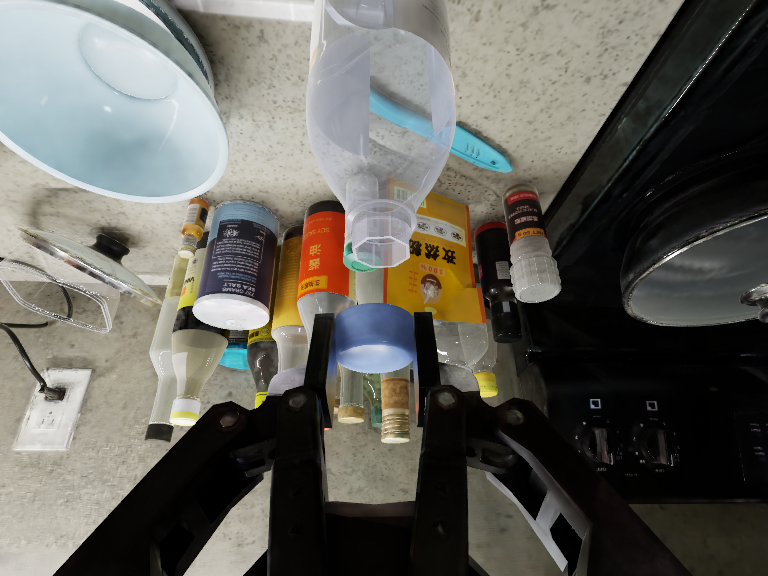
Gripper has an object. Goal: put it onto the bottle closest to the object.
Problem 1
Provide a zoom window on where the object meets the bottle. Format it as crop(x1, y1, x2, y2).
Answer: crop(300, 190, 510, 400)
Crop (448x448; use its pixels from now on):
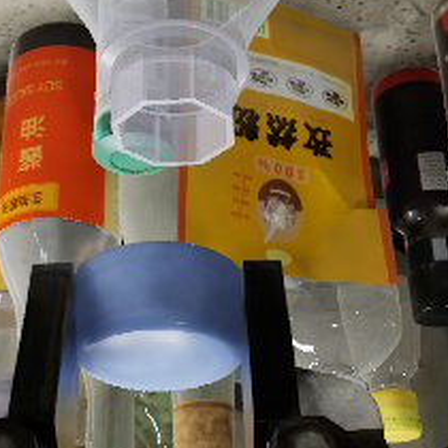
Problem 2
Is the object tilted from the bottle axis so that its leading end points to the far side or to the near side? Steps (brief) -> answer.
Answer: If it were straight, the object would be seen about 66° from end-on
It's seen about 61° from end-on
Its back end leans 66 - 61 = 5° to the near side, so its leading end points to the far side
Answer: Far side
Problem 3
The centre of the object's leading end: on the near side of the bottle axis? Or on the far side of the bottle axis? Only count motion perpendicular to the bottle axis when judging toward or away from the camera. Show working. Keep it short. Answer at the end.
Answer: Leading end at [159, 284], bottle at [173, 134]
Gap along the axis ≈ 35.5 mm
Pushed straight on, it lands at [159, 124]
Its miss has a component of 9.5 px to the near side
Scale that way ≈ 2.69 px/mm
Offset = 9.5 / 2.69 = 3.5 mm
Answer: Near side
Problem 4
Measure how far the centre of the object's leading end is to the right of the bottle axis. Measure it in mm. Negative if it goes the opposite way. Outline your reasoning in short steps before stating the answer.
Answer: Leading end at [159, 284], bottle at [173, 134]
Gap along the axis ≈ 35.5 mm
Pushed straight on, it lands at [159, 124]
Its miss has a component of 14.0 px left
Scale that way ≈ 4.86 px/mm
Offset = 14.0 / 4.86 = 2.9 mm
Answer: -2.9
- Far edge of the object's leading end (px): [160, 323]
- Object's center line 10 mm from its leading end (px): [159, 333]
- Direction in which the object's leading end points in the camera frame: [-0.01, -0.84, 0.55]
